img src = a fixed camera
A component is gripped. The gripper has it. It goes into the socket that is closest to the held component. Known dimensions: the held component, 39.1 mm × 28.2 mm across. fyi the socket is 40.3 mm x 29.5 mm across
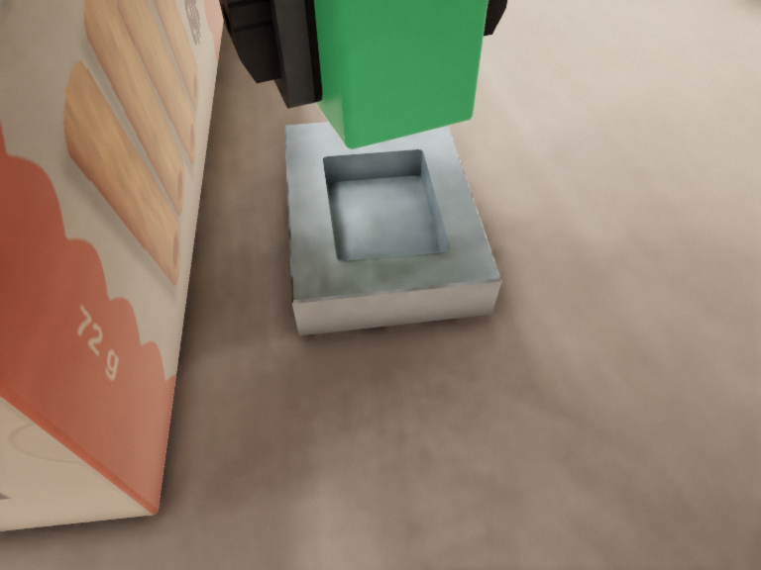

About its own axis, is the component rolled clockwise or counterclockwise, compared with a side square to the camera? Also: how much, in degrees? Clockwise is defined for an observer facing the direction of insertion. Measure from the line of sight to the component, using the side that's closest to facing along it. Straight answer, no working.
22° counterclockwise
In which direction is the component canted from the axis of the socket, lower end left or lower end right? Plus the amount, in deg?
1° right
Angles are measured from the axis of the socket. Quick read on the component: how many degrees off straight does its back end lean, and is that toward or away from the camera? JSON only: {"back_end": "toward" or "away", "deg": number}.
{"back_end": "away", "deg": 4}
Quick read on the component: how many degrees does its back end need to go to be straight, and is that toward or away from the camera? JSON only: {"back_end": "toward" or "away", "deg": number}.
{"back_end": "toward", "deg": 4}
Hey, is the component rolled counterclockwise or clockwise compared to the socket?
counterclockwise
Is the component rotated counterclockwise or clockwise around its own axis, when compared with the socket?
counterclockwise
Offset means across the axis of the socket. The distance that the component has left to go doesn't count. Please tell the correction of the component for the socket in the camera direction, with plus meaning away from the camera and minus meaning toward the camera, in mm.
+1 mm
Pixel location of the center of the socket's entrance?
(382, 200)
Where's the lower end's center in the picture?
(374, 91)
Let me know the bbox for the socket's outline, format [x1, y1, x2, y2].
[322, 148, 451, 263]
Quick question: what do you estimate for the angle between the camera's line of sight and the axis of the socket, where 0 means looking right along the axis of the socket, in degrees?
46
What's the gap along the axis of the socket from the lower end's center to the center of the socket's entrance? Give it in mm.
33 mm
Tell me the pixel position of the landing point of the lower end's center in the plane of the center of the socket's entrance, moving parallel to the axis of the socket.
(374, 202)
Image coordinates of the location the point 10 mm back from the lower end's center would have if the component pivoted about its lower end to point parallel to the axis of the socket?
(373, 48)
